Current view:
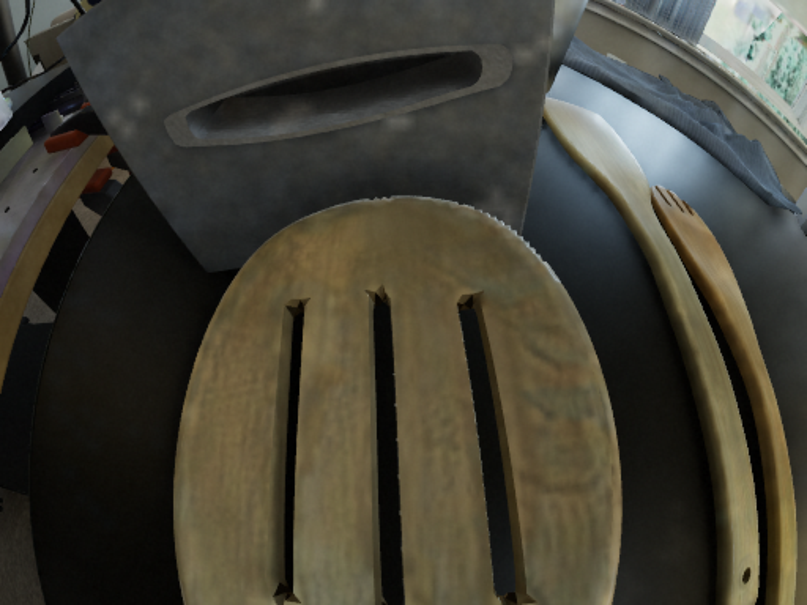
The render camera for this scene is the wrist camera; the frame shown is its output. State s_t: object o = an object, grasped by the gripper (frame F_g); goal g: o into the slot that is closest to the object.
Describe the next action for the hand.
Move the object 13.4 mm to the left and 16.9 mm toward the viewer. Then guide it straight in.
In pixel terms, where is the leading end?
(378, 201)
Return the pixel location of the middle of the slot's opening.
(323, 99)
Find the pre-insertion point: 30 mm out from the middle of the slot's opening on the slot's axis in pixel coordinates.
(290, 199)
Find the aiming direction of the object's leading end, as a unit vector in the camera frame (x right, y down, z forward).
[-0.02, -0.82, 0.57]
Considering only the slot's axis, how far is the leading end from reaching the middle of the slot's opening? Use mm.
8.4 mm
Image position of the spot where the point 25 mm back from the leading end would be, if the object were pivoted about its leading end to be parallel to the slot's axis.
(377, 306)
